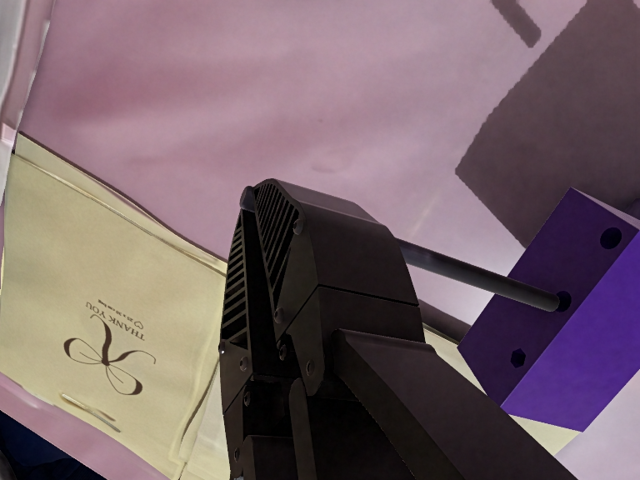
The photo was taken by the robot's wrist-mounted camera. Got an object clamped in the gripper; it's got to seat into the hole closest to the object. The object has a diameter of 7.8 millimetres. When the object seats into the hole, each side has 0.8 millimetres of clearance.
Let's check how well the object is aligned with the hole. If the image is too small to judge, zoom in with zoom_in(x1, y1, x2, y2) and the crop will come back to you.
zoom_in(490, 250, 600, 360)
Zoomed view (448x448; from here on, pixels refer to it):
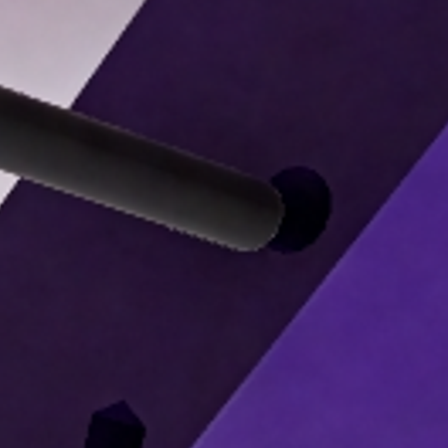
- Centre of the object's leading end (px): [255, 216]
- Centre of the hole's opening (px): [292, 209]
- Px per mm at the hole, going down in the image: 9.4
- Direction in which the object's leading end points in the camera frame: [0.88, 0.29, 0.37]
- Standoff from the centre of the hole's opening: 5.8 mm
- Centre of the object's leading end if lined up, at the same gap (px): [253, 195]
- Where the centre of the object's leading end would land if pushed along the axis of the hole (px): [295, 230]
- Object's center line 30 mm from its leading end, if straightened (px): [40, 137]
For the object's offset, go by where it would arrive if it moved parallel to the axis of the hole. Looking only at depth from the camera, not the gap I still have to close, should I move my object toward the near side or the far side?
Toward the far side.
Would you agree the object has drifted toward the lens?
Yes
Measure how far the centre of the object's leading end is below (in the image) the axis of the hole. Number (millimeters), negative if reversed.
2.0
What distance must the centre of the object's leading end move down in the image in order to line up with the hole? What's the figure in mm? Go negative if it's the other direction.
-2.0
